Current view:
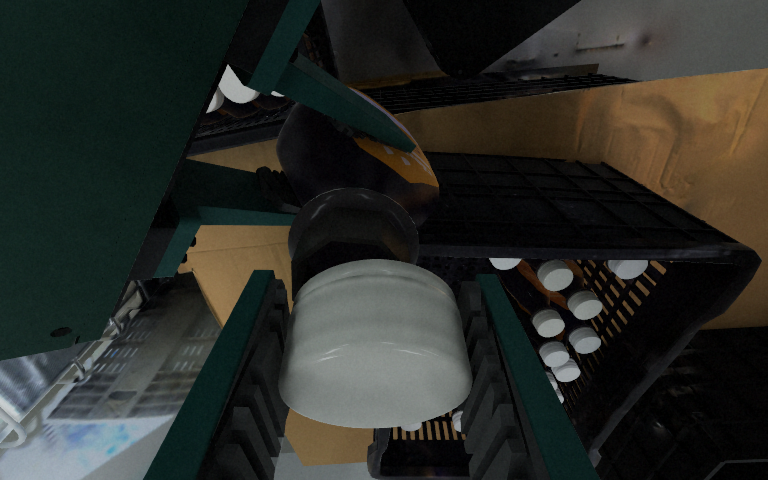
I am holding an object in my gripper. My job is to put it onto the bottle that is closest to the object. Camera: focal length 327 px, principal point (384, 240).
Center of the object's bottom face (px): (375, 313)
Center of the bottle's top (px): (351, 287)
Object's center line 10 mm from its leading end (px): (375, 354)
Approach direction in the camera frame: [-0.01, -0.52, 0.85]
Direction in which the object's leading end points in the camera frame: [-0.03, -0.68, 0.73]
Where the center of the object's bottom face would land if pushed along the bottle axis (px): (375, 288)
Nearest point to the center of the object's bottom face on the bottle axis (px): (348, 312)
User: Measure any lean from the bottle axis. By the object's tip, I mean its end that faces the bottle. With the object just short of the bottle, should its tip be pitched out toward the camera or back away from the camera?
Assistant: Back away from the camera
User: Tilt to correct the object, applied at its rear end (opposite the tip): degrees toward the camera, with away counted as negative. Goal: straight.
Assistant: 10.9°
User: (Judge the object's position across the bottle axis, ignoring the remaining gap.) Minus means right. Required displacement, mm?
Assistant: 6.2 mm
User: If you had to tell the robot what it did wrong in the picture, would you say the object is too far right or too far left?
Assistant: I'd say it's too far right.
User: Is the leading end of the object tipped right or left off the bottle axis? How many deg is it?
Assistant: 1.8 degrees left
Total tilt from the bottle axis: 11.1 degrees
